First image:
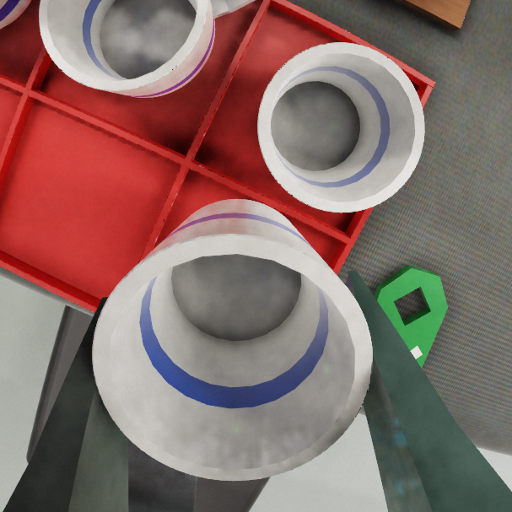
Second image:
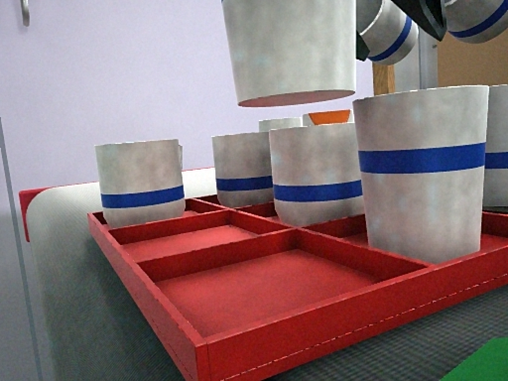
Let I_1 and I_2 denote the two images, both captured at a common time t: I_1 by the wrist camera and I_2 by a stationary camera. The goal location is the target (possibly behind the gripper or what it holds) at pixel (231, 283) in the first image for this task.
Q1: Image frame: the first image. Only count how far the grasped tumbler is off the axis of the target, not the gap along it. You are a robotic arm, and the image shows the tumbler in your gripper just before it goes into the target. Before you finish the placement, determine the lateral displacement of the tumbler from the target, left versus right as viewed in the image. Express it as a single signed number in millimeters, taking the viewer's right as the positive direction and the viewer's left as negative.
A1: +1.9 mm

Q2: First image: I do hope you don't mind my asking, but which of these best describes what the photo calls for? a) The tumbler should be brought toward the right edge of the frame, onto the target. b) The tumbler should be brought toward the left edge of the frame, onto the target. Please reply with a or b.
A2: b

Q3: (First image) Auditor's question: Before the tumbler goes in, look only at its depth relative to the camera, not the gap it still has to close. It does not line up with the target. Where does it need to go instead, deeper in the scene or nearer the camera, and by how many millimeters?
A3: Deeper in the scene, 24.0 mm
